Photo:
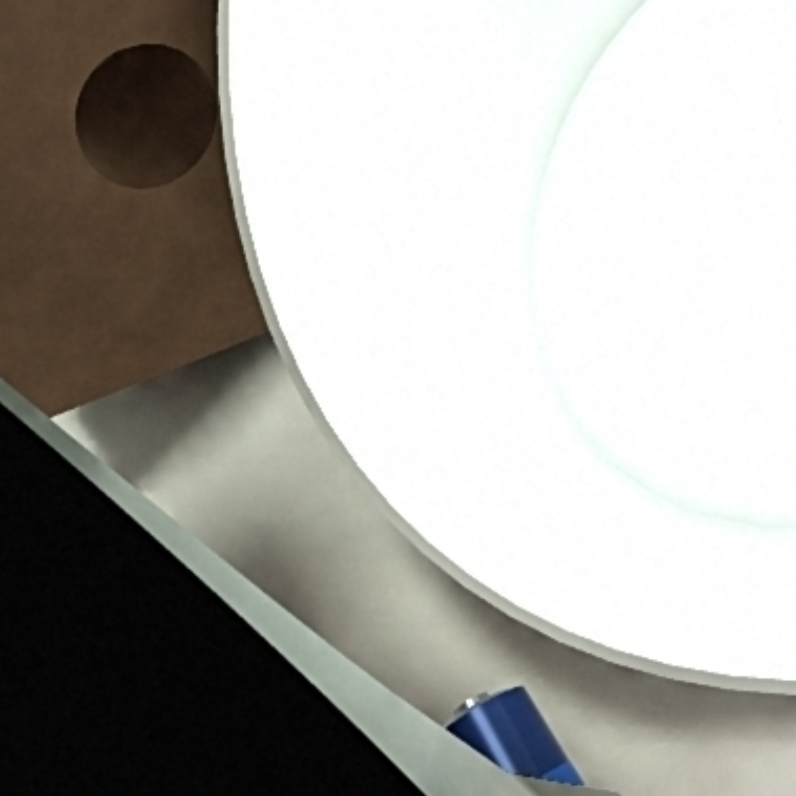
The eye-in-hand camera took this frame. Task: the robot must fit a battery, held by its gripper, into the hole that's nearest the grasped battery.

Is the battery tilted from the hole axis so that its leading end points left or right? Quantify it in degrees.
right, 1°
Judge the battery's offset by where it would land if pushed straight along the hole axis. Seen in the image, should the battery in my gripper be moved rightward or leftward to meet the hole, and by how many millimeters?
Rightward, 6 mm
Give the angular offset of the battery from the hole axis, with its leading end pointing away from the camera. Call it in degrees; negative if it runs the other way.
5
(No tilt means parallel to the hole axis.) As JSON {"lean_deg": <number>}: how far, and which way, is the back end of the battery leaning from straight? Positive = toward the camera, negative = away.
{"lean_deg": 5}
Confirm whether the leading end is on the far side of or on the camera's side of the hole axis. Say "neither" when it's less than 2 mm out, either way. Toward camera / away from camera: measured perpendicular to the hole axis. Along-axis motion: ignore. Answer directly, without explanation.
far side
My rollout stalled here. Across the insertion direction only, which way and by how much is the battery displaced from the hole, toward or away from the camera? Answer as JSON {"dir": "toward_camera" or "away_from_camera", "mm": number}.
{"dir": "away_from_camera", "mm": 6}
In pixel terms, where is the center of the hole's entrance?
(149, 121)
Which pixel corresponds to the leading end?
(470, 702)
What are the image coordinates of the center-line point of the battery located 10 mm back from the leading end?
(510, 767)
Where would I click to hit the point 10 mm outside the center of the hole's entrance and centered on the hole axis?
(192, 187)
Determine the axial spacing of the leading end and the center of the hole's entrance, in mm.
82 mm
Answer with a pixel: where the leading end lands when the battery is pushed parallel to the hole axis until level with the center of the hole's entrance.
(133, 185)
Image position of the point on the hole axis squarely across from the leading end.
(508, 672)
